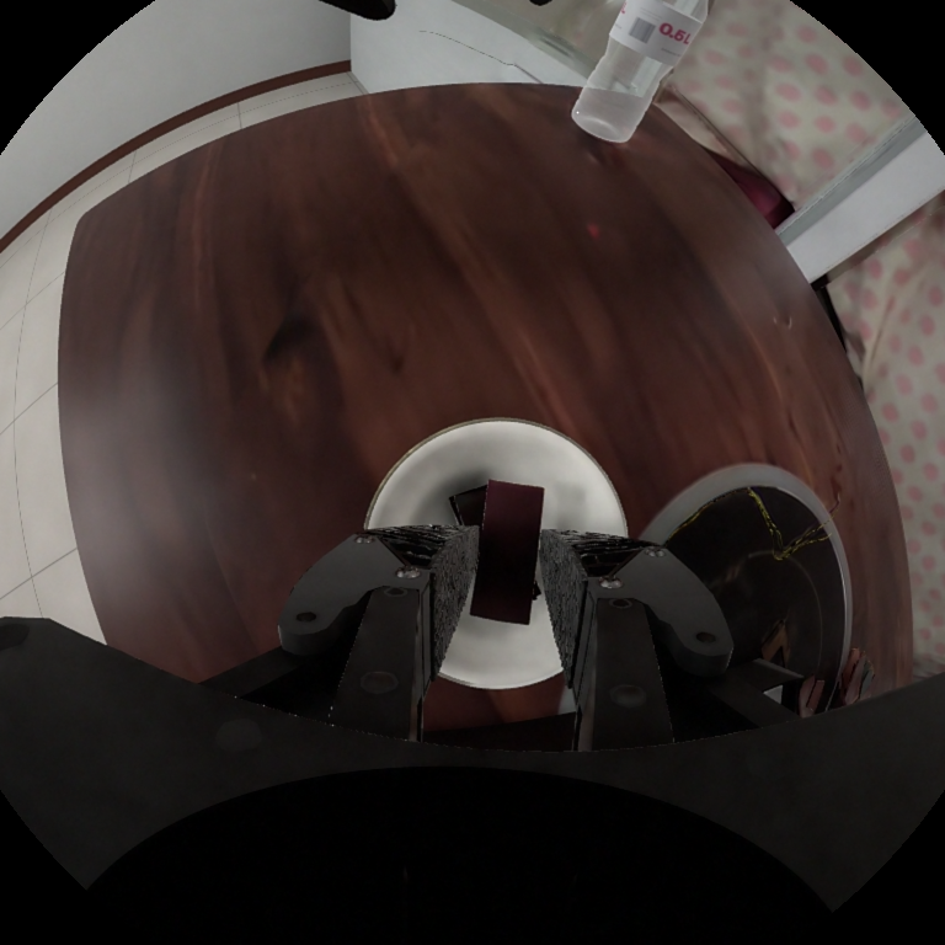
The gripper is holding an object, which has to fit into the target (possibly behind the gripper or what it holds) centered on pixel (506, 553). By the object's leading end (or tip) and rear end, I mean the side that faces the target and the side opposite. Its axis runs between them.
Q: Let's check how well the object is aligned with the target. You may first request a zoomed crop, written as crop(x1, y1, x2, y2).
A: crop(210, 260, 730, 780)
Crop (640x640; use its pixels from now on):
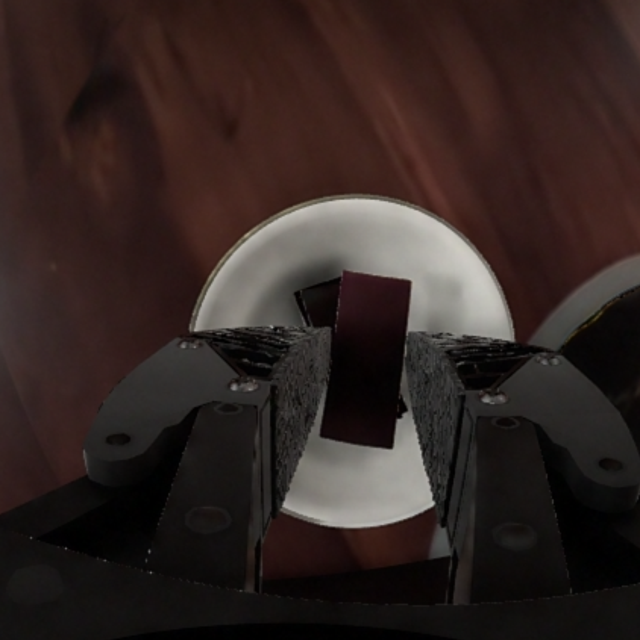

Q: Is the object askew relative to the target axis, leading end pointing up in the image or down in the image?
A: down

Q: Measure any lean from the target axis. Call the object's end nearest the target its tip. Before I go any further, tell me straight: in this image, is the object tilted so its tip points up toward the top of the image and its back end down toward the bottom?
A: No

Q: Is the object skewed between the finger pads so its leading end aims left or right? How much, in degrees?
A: Unclear from this view: probably between 19.0 degrees left and 25.0 degrees right. A closer look or another angle would help.

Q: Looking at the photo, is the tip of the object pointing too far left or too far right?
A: It's pointing too far right.

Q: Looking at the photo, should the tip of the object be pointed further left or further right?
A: It should be pointed further left.

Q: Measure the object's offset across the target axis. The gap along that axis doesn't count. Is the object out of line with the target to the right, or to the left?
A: left

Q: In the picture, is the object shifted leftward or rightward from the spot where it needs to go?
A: It's shifted leftward.

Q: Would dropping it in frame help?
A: Yes

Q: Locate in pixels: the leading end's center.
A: (367, 359)

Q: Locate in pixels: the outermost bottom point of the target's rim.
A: (363, 514)

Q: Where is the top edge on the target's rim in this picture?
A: (362, 205)

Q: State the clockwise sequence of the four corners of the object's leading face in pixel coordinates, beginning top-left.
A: (342, 271), (413, 279), (392, 449), (318, 439)

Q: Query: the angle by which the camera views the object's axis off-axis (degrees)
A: 3.8 degrees

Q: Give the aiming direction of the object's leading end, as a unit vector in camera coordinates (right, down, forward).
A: [0.08, 0.26, 0.96]

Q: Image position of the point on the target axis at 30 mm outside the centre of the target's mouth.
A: (392, 364)

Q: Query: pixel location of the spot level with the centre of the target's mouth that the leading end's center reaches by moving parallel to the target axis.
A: (361, 358)

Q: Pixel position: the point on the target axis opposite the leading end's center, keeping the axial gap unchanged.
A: (370, 362)
